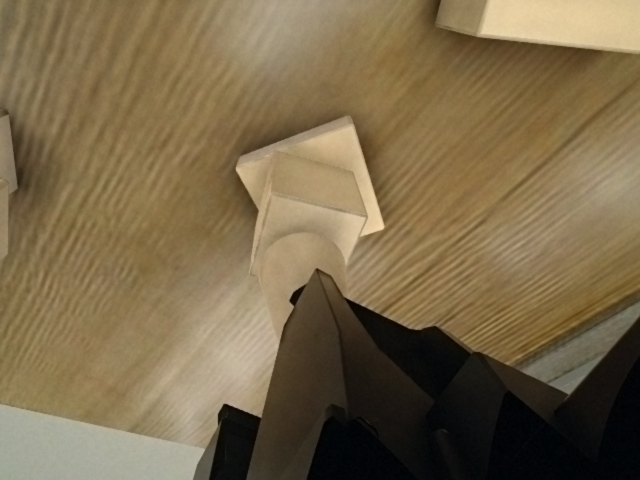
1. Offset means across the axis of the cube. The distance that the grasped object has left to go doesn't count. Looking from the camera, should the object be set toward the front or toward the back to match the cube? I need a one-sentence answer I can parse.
It should be set toward the front.

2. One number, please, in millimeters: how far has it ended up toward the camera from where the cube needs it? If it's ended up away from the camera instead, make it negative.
-1 mm

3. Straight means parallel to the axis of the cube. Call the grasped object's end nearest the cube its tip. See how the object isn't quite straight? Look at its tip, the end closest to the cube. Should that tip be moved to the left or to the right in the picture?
Right

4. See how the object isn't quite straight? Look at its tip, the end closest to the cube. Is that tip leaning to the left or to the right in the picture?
Left

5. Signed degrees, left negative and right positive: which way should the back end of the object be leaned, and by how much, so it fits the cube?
-4.2°

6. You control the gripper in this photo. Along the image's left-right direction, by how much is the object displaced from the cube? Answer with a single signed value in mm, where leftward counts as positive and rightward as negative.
+2 mm

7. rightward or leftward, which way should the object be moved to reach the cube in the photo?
rightward

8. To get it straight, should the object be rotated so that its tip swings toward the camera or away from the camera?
Toward the camera
